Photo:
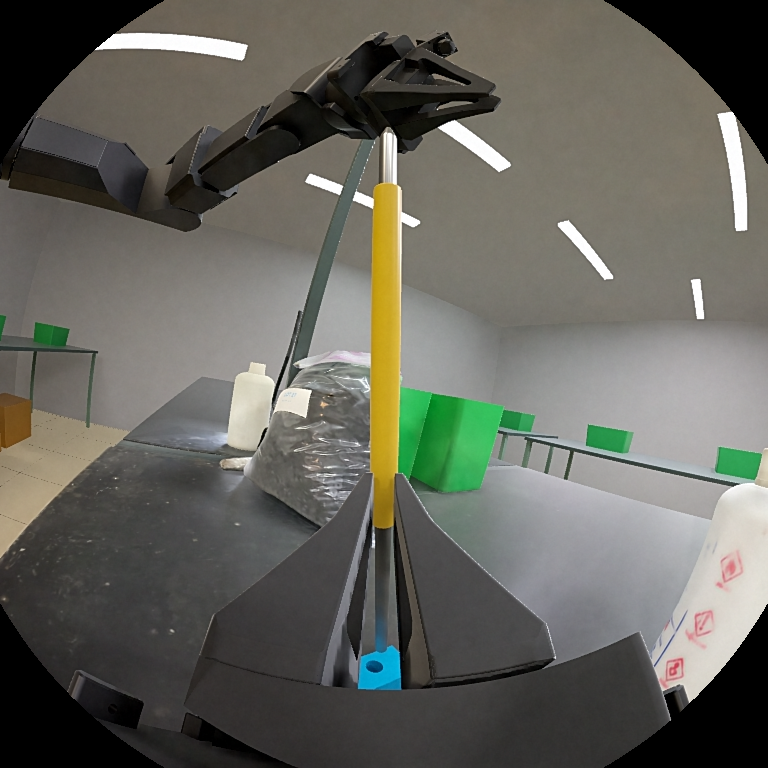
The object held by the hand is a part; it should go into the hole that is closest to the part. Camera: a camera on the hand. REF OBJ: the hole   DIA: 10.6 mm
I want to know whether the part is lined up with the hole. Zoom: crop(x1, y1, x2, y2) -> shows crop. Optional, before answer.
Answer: crop(320, 590, 420, 690)
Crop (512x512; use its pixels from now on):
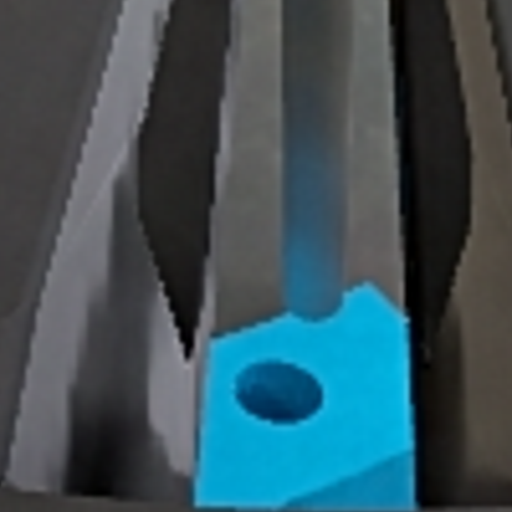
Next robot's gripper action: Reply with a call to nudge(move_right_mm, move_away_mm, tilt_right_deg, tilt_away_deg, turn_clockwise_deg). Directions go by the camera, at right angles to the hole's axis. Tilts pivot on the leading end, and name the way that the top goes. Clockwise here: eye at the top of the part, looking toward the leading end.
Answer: nudge(-0.8, 1.4, 8, 10, 0)
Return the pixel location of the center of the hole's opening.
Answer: [278, 391]
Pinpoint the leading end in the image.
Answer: [314, 301]
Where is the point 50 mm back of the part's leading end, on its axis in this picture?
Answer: [318, 25]
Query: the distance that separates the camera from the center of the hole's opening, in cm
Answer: 20.9 cm
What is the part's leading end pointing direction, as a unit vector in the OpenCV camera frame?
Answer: [-0.01, 0.99, 0.13]
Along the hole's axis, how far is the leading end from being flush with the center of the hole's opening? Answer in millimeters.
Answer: 20.6 mm
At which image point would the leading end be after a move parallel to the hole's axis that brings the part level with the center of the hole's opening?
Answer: [282, 401]
